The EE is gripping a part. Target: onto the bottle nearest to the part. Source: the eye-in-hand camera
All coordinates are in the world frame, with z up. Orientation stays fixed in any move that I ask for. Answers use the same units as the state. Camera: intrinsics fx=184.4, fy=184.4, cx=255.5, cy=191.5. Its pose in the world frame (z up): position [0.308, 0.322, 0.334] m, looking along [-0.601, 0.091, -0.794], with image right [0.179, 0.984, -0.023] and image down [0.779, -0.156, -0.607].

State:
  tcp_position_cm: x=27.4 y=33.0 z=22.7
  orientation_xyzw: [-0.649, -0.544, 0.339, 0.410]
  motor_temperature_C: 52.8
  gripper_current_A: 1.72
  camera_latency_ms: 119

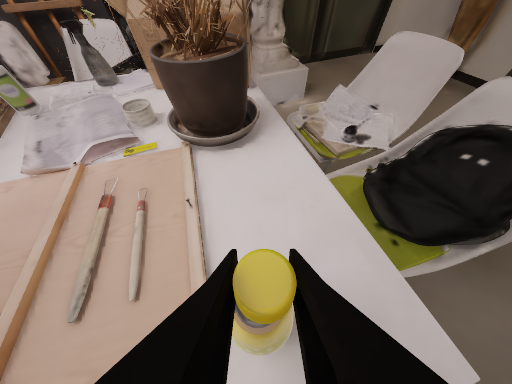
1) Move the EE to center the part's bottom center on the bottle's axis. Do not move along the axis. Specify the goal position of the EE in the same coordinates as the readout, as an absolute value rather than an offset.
x=27.7 y=32.6 z=22.7
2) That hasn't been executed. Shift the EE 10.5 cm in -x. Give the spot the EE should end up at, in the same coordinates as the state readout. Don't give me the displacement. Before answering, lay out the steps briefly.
Now at x=27.4 y=33.0 z=22.7
Move by x=-10.5 y=0.0 z=0.0
x: 27.4 - 10.5 = 16.9
y: 33.0 + 0.0 = 33.0
z: 22.7 + 0.0 = 22.7
Final answer: x=16.9 y=33.0 z=22.7
